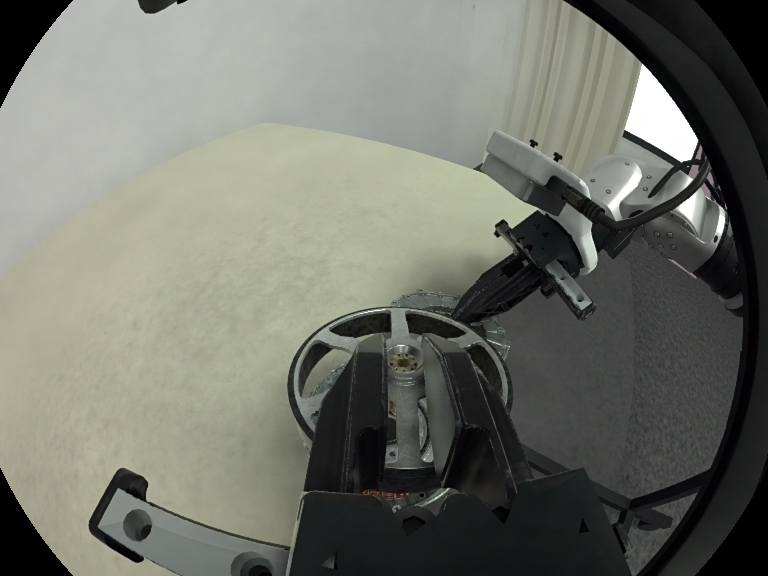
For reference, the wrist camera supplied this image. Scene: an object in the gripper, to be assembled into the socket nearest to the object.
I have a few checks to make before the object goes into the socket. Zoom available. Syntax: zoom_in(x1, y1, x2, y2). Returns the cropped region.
zoom_in(350, 330, 480, 460)
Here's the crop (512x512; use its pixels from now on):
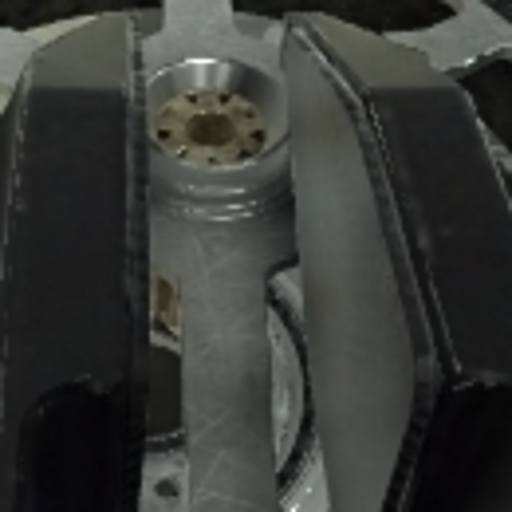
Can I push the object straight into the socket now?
Not yet. Tilt the object's tail end 3.5 deg right and 14.0 deg towards the camera, pivoting on its bottom. Move the object 2.8 mm left and 2.0 mm away from the camera. Then guide it straight in.
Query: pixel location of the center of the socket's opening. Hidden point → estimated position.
(149, 384)
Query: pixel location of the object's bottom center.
(188, 314)
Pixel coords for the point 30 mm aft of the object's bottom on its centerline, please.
(210, 128)
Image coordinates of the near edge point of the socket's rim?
(137, 434)
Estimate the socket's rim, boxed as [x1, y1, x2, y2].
[94, 335, 203, 435]
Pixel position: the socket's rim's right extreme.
(203, 395)
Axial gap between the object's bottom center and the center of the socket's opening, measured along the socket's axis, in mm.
35.0 mm
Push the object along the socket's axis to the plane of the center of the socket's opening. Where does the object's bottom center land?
(166, 401)
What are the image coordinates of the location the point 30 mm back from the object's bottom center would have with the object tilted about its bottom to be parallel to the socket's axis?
(217, 195)
